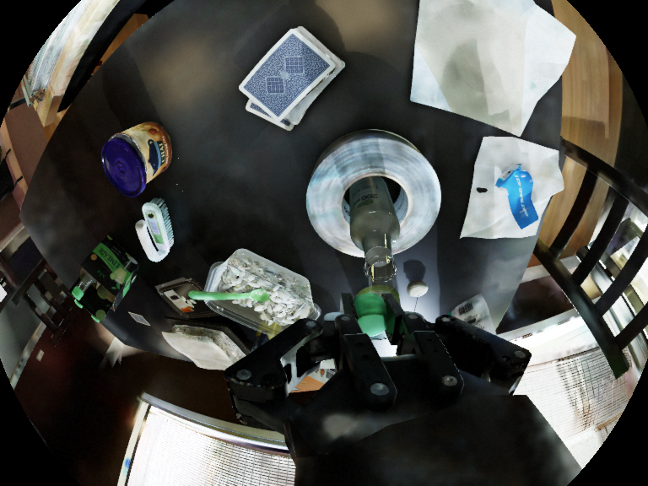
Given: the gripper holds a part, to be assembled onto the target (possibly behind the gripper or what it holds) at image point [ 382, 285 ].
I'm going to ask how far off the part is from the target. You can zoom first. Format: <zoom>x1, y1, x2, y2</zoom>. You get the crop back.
<zoom>330, 250, 430, 350</zoom>
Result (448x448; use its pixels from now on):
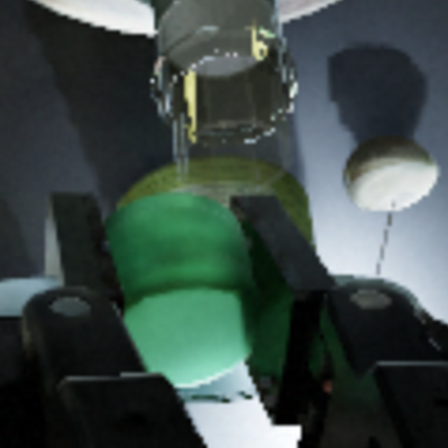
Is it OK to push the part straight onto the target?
No. Tilt the part's back end 6° to the left and 9° further from the camera, pivoting on its leading end. Move the part 12 mm to the right and 3 mm nearer to the camera. Then slide it straight on.
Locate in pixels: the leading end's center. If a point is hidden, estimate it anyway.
[164, 251]
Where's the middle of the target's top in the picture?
[234, 160]
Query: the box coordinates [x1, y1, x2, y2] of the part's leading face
[85, 191, 243, 305]
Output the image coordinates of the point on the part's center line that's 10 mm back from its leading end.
[173, 296]
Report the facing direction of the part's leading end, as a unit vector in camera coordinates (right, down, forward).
[0.01, -0.48, 0.88]
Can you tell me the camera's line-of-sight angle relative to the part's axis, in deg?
45
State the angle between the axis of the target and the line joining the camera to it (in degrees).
49
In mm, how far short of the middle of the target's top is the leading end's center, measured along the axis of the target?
15 mm
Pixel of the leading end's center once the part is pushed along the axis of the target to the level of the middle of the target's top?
[161, 179]
